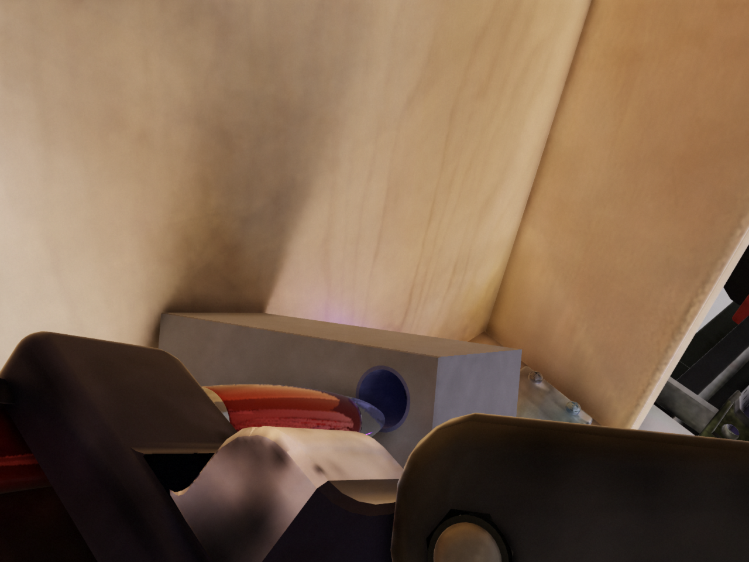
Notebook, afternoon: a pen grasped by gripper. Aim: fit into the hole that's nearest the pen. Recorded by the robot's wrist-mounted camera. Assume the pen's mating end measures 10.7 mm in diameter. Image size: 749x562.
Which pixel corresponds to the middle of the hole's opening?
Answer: x=382, y=398
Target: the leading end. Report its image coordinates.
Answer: x=377, y=419
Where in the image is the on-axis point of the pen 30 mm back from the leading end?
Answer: x=292, y=425
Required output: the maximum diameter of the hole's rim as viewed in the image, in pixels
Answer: 59 px
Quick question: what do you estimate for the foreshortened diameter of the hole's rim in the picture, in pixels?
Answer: 48 px
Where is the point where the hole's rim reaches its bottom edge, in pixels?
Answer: x=387, y=428
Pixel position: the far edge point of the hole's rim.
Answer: x=359, y=403
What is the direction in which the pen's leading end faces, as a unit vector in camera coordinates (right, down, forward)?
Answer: [0.49, 0.14, 0.86]
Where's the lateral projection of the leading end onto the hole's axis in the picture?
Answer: x=376, y=399
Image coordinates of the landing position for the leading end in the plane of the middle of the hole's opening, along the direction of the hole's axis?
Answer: x=383, y=418
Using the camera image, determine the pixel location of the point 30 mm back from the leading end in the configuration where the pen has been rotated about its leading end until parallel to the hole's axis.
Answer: x=276, y=440
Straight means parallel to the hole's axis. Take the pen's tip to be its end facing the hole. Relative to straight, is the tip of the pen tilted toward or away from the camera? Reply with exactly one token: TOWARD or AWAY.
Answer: AWAY
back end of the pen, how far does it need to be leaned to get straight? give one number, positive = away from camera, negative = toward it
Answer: +7°
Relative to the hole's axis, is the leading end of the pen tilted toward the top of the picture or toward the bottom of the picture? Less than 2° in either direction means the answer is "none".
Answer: Down
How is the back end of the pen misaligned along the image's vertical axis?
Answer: Tilted up
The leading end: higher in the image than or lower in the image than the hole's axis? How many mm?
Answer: Lower, 4.0 mm
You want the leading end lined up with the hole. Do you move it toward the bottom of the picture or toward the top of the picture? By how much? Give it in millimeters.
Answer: Up, 4.0 mm
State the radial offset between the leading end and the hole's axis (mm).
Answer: 4.1 mm
